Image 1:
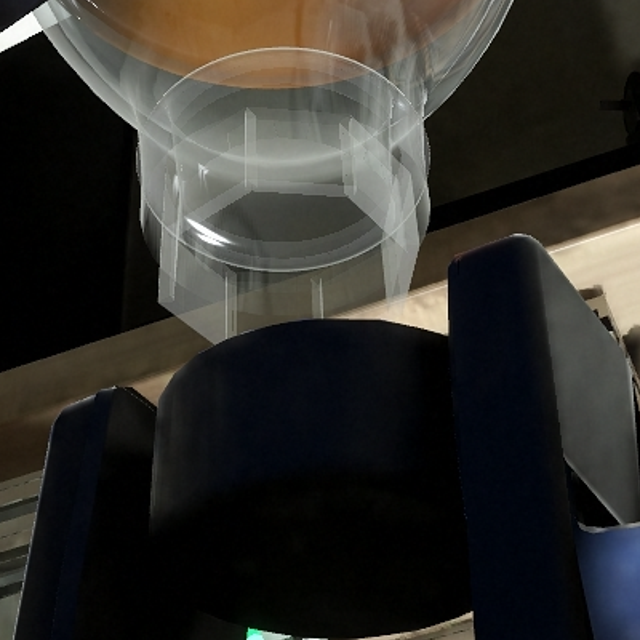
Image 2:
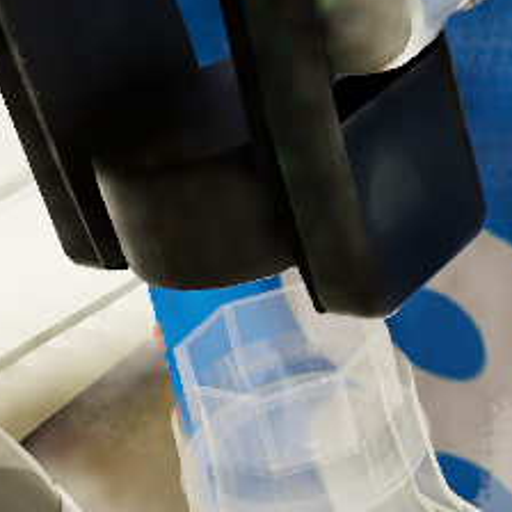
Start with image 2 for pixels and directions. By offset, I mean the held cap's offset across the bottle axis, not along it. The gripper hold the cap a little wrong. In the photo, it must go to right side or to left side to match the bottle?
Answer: Left side
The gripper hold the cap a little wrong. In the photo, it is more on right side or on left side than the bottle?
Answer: Right side
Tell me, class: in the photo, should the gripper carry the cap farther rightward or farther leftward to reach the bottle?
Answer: It should carry it farther leftward.
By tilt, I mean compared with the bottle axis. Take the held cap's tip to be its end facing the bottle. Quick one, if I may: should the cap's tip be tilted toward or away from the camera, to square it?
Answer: Away
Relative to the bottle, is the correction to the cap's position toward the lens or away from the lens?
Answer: Away from the lens
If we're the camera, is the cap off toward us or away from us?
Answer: toward us
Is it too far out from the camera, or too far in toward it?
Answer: Too far in toward the camera, 3.6 mm.
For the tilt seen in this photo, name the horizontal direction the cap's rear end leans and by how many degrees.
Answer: Left, 6.7°
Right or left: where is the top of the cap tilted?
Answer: left
